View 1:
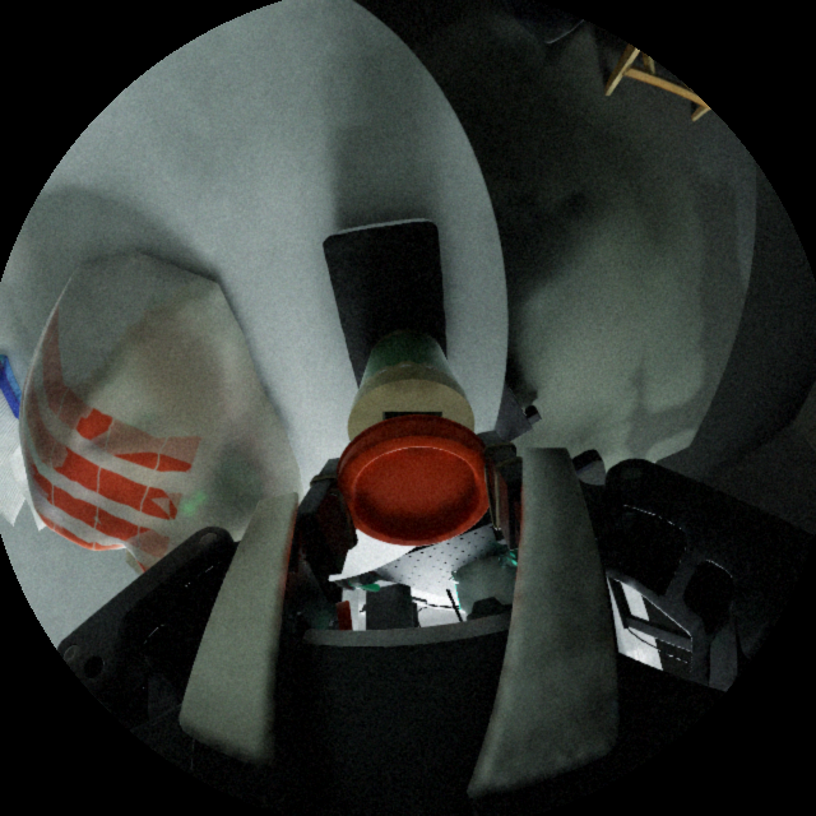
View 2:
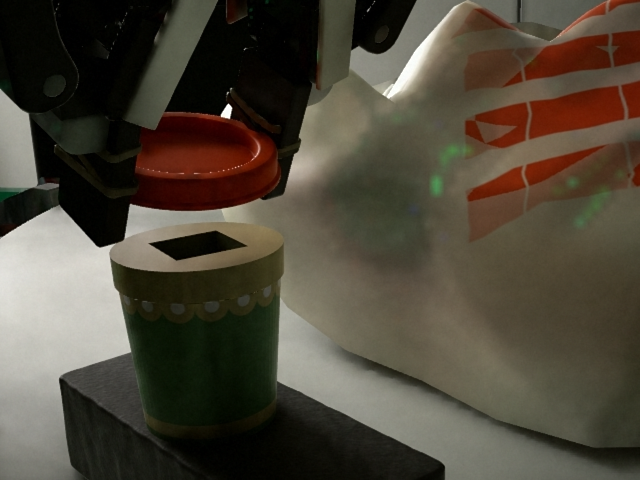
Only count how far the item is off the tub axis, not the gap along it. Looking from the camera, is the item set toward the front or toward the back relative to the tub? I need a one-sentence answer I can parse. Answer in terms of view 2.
It is set toward the back.

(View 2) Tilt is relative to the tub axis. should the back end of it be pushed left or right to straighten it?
left

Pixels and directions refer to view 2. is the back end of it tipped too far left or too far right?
right

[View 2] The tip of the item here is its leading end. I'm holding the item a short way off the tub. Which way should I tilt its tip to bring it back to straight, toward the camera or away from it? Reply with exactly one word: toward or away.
toward

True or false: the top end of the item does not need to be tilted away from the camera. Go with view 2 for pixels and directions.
False

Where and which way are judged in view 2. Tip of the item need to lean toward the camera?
Yes

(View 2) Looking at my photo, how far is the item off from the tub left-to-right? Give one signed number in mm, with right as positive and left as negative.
-2 mm

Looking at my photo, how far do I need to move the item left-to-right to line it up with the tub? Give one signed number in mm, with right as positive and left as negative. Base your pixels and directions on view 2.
+2 mm

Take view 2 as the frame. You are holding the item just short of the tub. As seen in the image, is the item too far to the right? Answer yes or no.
No
